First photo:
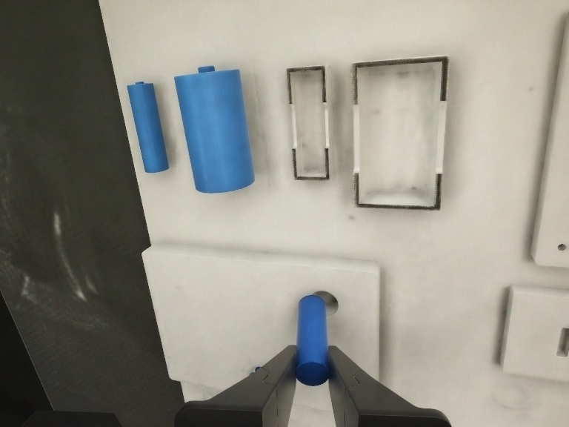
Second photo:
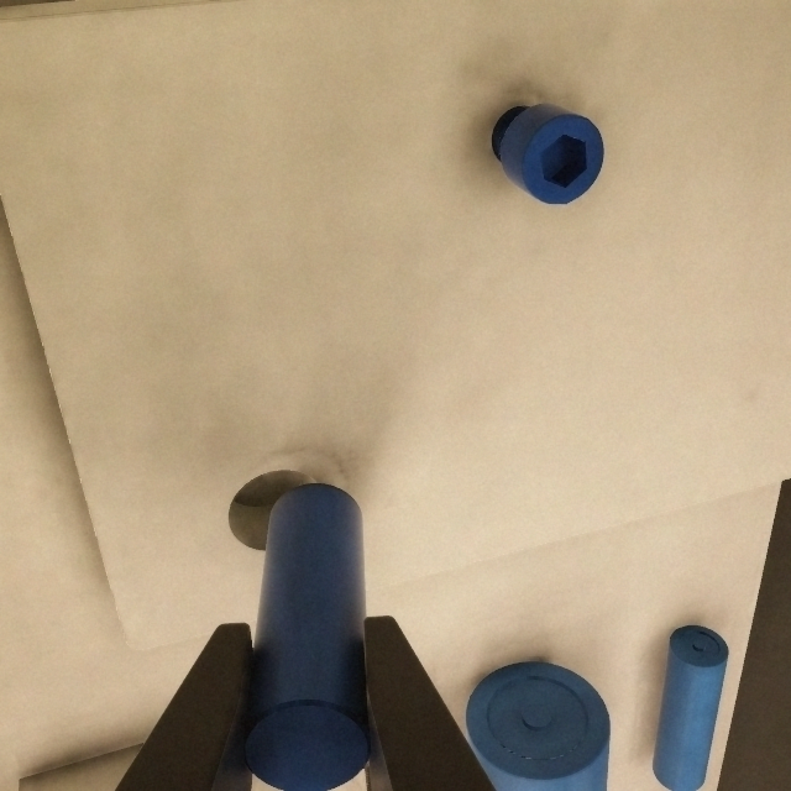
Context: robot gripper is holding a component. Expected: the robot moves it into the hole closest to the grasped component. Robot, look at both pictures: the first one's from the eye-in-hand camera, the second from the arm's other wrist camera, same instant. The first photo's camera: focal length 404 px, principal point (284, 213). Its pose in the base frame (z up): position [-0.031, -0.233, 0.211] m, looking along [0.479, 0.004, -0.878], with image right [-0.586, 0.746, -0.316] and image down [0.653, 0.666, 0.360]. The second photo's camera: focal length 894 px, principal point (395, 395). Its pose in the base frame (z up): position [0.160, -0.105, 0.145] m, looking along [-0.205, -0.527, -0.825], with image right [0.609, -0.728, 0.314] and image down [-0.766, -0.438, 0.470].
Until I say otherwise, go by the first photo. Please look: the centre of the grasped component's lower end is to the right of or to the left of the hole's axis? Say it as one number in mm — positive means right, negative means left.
-6
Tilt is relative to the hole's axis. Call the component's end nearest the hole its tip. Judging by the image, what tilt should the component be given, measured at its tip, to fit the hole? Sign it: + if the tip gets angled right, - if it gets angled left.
15.3°
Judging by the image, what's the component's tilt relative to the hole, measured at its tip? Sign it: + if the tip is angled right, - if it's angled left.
-15.3°
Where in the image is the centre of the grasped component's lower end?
(311, 306)
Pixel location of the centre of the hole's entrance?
(323, 303)
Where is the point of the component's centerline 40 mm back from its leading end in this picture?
(312, 358)
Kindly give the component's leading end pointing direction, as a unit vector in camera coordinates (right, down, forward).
[0.06, -0.42, 0.90]
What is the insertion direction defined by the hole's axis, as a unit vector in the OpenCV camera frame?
[0.32, -0.36, 0.88]
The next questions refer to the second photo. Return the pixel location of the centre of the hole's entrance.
(277, 511)
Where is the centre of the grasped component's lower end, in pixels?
(316, 521)
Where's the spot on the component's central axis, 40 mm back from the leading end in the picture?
(309, 694)
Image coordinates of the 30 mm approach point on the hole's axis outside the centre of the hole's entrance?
(319, 630)
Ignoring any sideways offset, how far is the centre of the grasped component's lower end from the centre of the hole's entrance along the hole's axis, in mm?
4 mm
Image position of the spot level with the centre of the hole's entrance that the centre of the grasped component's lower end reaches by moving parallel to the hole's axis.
(310, 506)
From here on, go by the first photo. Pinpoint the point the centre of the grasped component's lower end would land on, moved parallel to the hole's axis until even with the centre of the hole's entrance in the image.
(313, 301)
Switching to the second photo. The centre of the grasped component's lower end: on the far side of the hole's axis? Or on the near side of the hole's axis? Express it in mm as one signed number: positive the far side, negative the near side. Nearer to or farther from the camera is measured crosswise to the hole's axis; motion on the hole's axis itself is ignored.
2
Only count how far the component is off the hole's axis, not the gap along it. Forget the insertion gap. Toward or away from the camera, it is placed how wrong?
Too far away from the camera
